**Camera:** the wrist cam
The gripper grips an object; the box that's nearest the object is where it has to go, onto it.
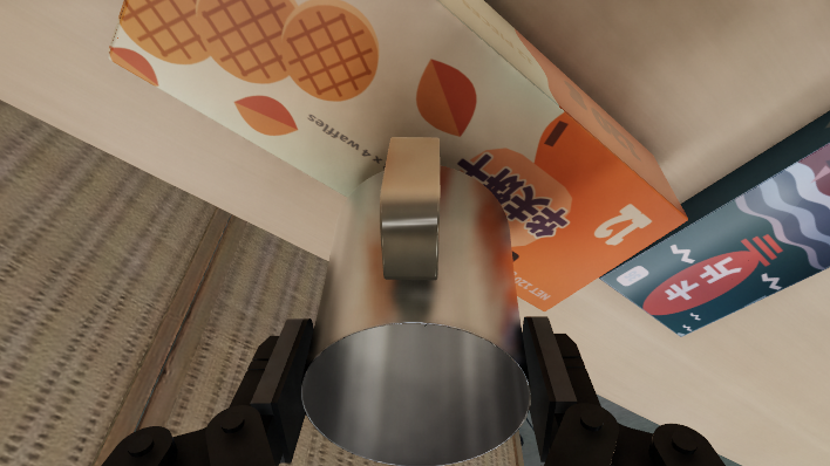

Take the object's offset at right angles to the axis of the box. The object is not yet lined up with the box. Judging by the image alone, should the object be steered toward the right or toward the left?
Toward the right

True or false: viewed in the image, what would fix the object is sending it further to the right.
True

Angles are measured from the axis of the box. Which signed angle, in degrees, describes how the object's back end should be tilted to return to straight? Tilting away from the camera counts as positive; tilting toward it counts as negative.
+9°

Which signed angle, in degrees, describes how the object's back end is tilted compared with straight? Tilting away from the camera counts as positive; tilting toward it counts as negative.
-9°

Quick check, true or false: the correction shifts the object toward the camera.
True

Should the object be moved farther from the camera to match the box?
No
